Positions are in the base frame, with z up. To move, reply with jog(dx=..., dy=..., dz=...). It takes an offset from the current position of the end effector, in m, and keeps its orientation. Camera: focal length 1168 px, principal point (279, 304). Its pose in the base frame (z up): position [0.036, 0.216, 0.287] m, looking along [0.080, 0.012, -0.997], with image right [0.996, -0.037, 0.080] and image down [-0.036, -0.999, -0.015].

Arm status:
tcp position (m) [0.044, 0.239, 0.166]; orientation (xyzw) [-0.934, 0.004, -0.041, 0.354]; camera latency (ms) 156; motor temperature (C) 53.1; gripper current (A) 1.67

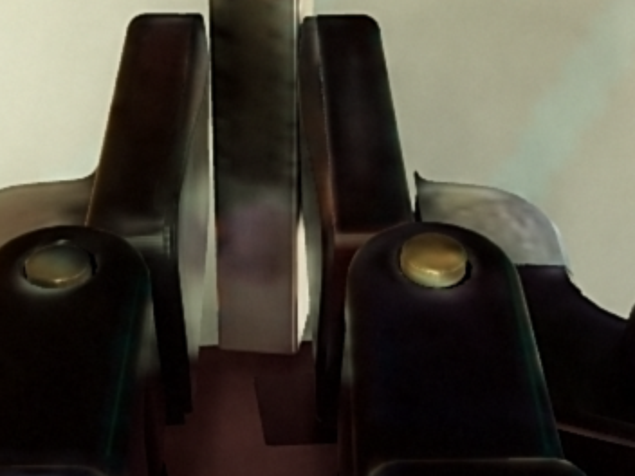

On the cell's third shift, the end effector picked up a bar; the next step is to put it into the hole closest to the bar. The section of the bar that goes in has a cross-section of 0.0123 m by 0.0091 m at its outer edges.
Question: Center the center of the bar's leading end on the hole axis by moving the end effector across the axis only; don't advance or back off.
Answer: jog(dx=0.005, dy=-0.004, dz=0.008)

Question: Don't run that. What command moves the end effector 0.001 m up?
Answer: jog(dx=0.000, dy=0.000, dz=0.001)
